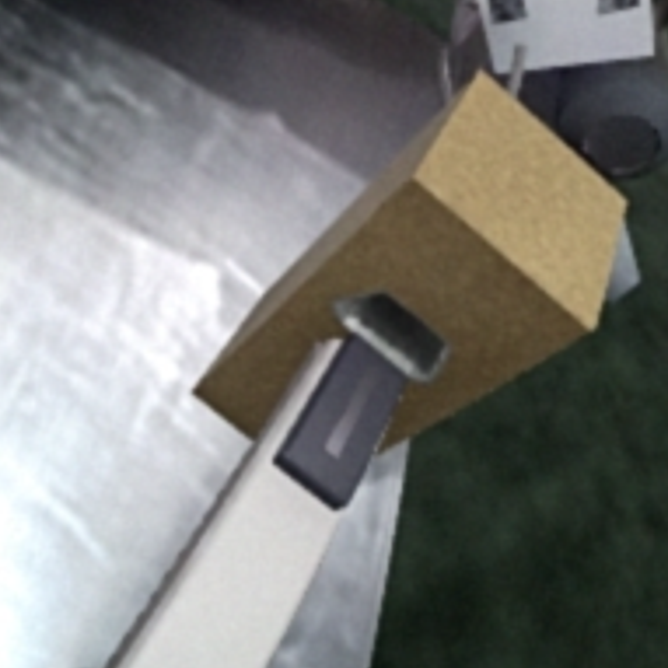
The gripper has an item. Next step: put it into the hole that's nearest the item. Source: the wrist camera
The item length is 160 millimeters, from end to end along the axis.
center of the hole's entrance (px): [394, 334]
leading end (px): [366, 363]
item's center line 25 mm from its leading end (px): [305, 475]
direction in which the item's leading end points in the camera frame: [0.37, -0.46, 0.80]
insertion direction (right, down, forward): [0.42, -0.55, 0.72]
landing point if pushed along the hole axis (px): [376, 346]
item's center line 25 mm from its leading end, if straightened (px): [297, 484]
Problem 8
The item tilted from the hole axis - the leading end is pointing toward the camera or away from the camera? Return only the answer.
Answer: away
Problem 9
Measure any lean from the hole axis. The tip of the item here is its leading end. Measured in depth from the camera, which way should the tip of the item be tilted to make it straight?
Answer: Toward the camera
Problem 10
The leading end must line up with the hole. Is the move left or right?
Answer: right
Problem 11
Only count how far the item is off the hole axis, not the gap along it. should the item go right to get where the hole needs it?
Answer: yes
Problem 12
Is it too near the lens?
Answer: No
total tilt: 7.3°
